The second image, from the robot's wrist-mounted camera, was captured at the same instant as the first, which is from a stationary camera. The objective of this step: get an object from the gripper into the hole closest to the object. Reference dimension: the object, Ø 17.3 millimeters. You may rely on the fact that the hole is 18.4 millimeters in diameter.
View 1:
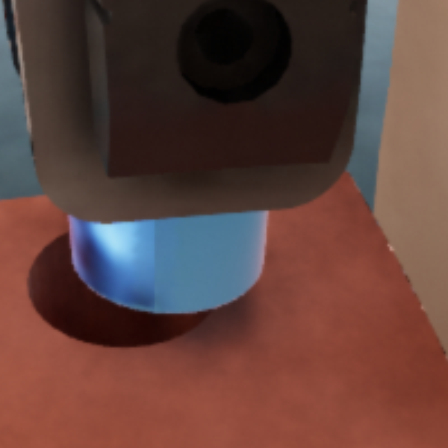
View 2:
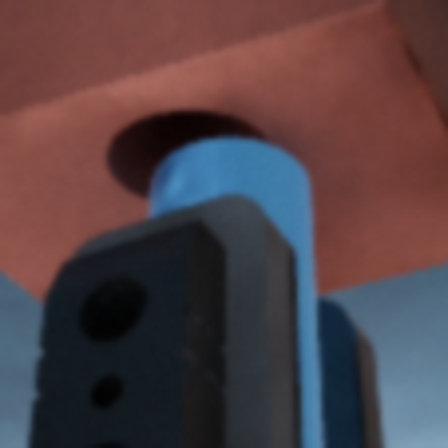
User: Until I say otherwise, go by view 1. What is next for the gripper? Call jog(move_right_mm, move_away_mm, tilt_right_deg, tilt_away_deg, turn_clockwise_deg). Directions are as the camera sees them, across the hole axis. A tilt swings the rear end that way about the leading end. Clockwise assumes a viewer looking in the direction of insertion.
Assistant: jog(-4.1, 1.3, 0, -5, 0)
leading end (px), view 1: (167, 257)
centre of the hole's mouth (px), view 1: (124, 277)
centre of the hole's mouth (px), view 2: (191, 160)
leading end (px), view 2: (231, 187)
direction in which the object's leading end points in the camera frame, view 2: [-0.07, -0.80, 0.60]
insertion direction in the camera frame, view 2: [-0.09, -0.85, 0.52]
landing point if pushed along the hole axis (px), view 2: (230, 160)
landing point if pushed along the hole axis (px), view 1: (167, 286)
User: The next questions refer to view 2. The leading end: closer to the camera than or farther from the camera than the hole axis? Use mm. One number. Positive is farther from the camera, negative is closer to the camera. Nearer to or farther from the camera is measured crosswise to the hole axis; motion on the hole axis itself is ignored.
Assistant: 0.0
